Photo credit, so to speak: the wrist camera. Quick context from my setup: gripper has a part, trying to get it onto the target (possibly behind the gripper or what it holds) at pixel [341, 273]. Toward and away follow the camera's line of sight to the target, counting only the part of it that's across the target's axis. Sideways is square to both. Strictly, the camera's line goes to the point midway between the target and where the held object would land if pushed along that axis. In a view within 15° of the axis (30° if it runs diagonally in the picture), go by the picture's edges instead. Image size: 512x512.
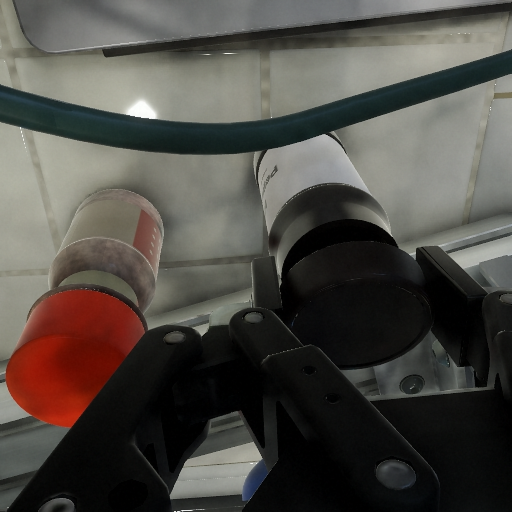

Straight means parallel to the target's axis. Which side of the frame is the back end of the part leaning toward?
Left
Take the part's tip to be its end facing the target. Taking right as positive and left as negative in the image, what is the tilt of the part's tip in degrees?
7.2°
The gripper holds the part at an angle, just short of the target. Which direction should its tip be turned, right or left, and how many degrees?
Left, 7.2 degrees
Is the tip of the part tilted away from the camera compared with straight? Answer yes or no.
no
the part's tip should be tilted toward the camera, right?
no
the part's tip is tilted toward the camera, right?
yes
